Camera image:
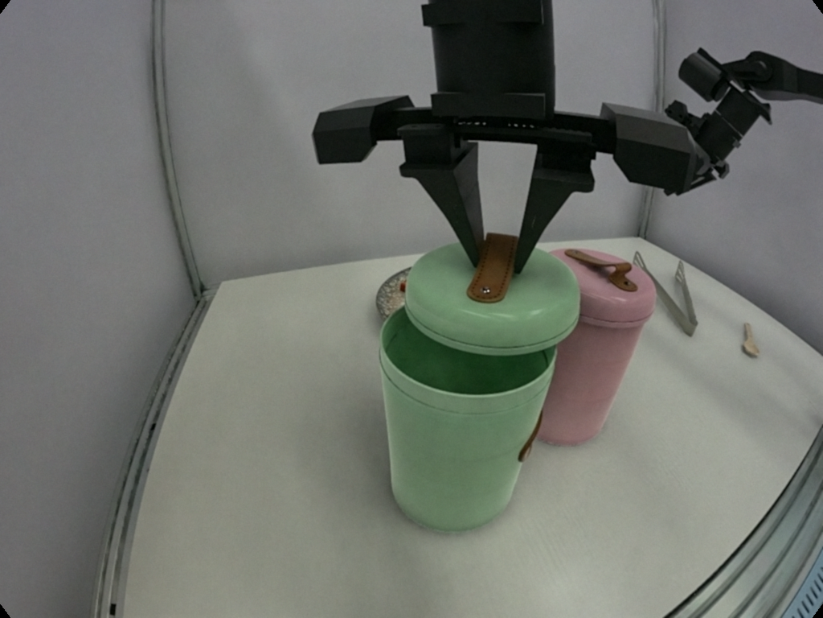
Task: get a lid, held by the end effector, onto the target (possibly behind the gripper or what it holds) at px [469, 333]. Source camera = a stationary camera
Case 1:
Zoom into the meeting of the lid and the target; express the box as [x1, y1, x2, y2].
[260, 180, 650, 570]
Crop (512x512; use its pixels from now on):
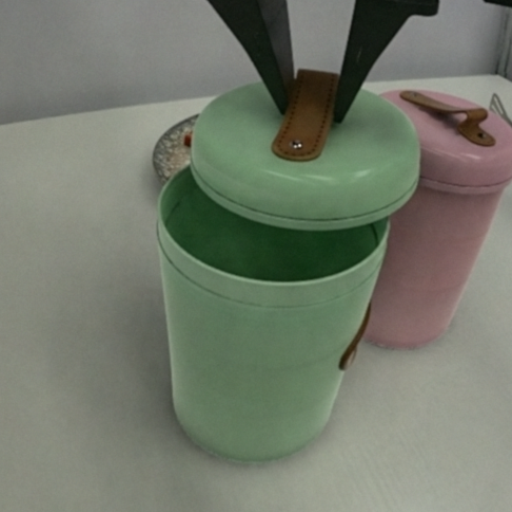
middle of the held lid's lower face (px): [305, 156]
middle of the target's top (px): [274, 201]
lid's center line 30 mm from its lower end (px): [308, 99]
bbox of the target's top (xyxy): [156, 145, 389, 284]
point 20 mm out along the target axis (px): [278, 161]
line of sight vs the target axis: 56 degrees
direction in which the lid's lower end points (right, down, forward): [0.06, 0.84, 0.54]
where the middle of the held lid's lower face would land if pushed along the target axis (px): [303, 168]
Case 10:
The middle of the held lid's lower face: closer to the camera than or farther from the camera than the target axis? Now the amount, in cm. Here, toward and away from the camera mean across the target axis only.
farther, 3.1 cm
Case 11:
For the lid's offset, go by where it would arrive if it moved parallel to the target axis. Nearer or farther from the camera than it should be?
farther
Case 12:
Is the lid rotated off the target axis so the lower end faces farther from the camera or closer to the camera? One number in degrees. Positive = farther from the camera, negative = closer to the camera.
2
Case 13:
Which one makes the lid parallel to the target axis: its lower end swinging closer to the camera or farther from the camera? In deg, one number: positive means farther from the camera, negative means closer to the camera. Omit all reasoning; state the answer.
-2
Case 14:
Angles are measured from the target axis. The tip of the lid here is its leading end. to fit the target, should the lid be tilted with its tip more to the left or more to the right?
left
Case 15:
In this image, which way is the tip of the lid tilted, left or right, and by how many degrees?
Right, 2 degrees
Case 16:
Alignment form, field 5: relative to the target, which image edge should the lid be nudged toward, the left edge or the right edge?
Left edge
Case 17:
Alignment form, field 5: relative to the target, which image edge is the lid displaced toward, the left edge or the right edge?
Right edge
